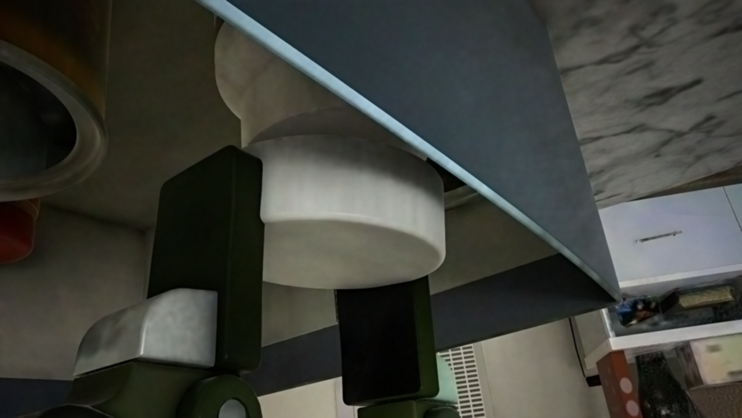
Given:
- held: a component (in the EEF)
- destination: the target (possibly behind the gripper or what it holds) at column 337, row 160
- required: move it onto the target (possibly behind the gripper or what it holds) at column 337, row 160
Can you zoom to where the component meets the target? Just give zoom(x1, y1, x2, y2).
zoom(150, 0, 510, 360)
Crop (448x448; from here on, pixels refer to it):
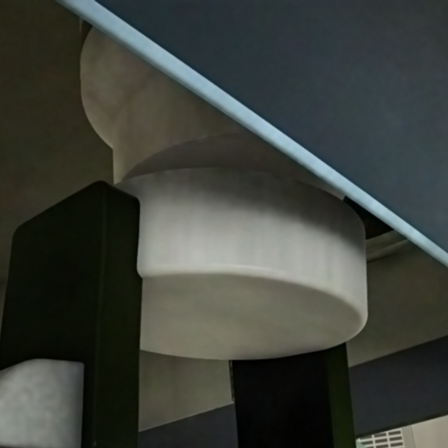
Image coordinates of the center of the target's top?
(232, 200)
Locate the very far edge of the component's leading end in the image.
(230, 284)
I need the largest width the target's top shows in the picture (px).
233 px
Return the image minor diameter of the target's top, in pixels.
115 px
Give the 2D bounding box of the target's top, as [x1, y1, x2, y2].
[116, 134, 348, 250]
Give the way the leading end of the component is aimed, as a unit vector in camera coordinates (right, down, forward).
[0.02, -0.93, 0.38]
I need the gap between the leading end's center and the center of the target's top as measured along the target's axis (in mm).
8 mm
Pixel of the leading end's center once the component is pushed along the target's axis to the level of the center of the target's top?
(220, 193)
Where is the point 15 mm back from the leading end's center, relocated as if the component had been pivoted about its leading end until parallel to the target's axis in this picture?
(232, 319)
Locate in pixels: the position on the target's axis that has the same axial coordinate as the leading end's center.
(237, 241)
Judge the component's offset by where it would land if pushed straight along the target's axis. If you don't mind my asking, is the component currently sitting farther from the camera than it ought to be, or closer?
closer
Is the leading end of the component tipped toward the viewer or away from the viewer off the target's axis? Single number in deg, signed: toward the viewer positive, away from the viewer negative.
2
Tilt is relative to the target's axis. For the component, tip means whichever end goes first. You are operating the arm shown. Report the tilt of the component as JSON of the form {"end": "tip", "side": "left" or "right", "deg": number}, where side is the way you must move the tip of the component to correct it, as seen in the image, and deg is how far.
{"end": "tip", "side": "left", "deg": 7}
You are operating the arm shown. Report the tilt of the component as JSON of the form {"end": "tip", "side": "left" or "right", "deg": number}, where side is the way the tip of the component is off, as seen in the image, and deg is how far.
{"end": "tip", "side": "right", "deg": 7}
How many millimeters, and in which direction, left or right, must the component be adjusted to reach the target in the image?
2 mm, right
